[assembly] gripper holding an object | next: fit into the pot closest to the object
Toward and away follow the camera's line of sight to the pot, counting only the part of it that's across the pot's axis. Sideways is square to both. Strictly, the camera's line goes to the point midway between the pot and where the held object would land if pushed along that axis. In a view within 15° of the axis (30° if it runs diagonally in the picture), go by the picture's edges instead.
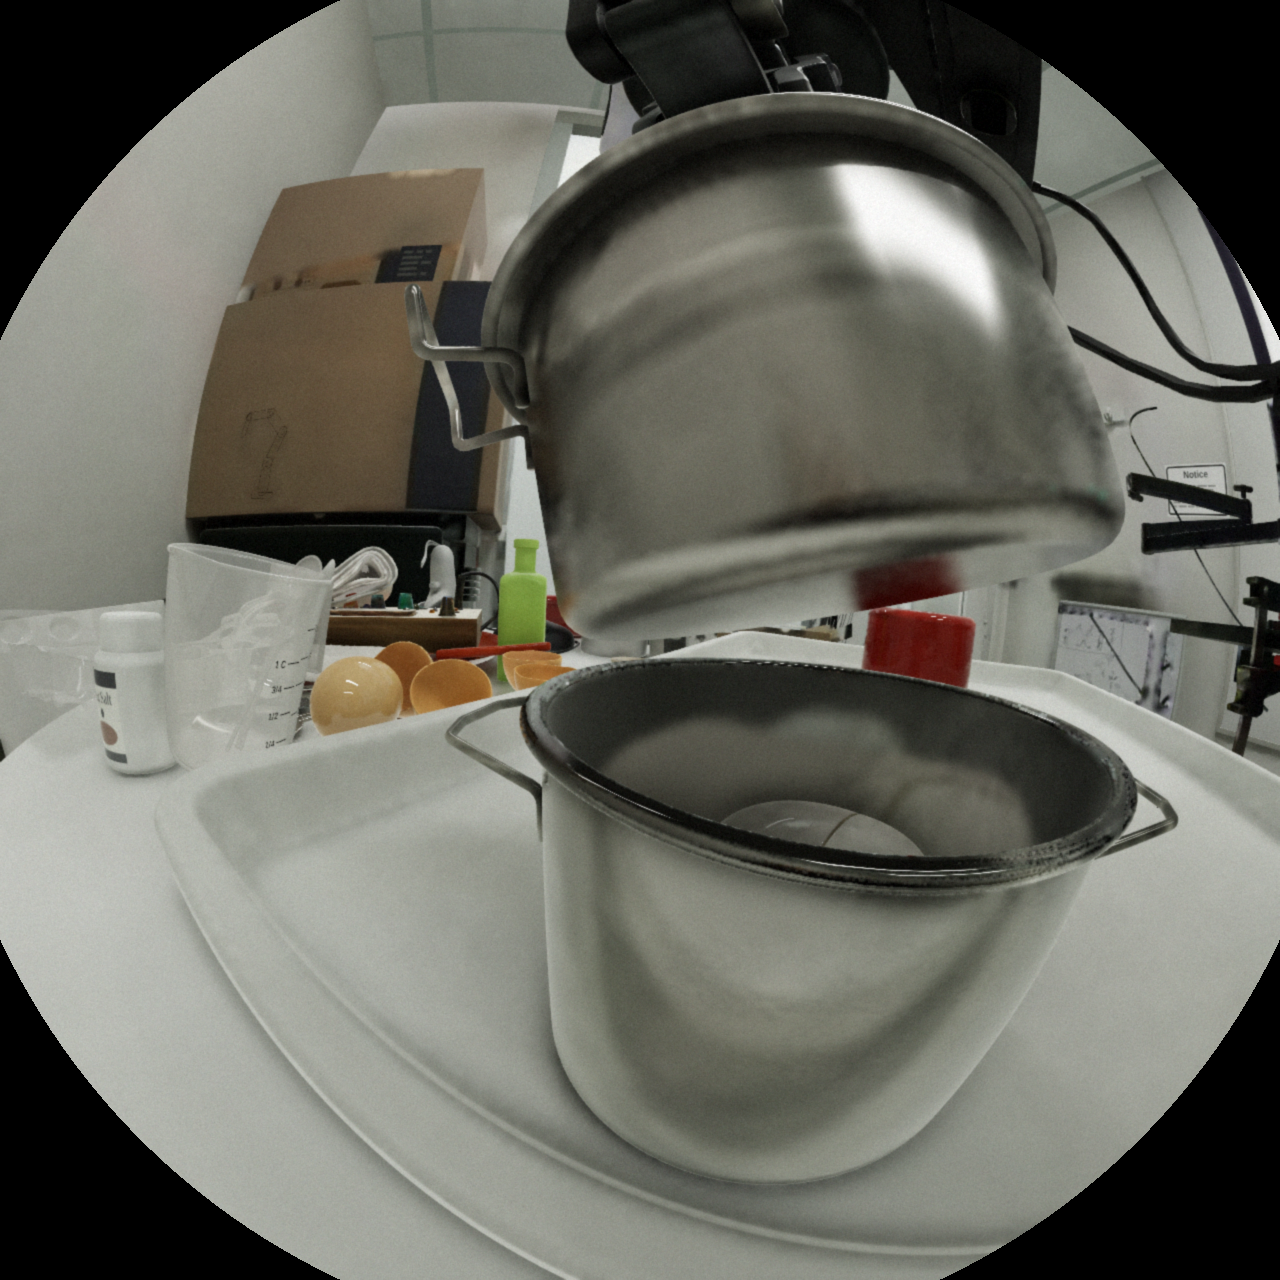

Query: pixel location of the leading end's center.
[851, 602]
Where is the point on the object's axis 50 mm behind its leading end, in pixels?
[779, 328]
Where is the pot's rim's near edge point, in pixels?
[811, 843]
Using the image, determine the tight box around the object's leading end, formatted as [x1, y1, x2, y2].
[574, 534, 1122, 644]
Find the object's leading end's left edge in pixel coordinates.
[610, 644]
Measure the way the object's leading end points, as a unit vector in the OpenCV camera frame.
[0.15, 0.99, -0.06]
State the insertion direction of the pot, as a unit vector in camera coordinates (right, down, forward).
[-0.07, 0.99, 0.12]
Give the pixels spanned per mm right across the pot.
6.1
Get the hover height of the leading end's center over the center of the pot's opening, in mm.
17.0 mm
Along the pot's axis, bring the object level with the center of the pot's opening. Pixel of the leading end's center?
[838, 711]
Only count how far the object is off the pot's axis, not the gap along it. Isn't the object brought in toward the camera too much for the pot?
Yes
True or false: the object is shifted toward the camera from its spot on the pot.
True
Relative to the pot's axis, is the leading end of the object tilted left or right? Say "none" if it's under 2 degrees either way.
right
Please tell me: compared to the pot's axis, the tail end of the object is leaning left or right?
left
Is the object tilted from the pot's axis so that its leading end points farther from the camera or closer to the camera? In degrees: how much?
closer, 4 degrees
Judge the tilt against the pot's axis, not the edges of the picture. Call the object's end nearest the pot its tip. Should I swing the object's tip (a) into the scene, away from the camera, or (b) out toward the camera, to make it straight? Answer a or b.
a
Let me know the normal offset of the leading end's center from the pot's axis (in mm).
1.6 mm
